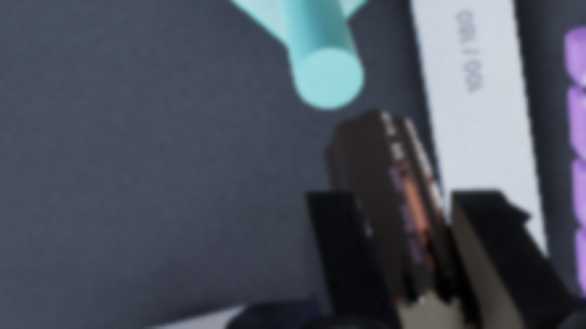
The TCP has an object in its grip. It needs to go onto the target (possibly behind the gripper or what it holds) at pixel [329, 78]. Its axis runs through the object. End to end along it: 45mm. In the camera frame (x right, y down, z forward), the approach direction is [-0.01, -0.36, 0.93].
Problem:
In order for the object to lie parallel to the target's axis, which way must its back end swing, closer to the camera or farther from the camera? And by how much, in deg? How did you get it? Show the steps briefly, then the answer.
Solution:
Leading end at x=373, y=153
30 mm back along its center line: x=408, y=270
If it were straight, that would be at x=409, y=275
The difference has a component of 5.0 px closer to the camera
At about 6.21 px/mm, that's 5.0 / 6.21 = 0.8 mm
Its back end leans asin(0.8 / 30) = 2° that way, so its leading end points farther from the camera
Answer: 2° farther
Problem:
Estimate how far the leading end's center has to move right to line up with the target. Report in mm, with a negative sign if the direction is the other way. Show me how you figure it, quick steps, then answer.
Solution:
Leading end at x=373, y=153, target at x=329, y=78
Gap along the axis ≈ 25.0 mm
Pushed straight on, it lands at x=349, y=75
Its miss has a component of 20.6 px right
Scale that way ≈ 5.75 px/mm
Offset = 20.6 / 5.75 = 3.6 mm
Answer: -3.6
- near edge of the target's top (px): x=321, y=49
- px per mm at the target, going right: 5.7
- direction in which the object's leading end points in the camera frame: [0.00, -0.33, 0.94]
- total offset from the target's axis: 3.6 mm
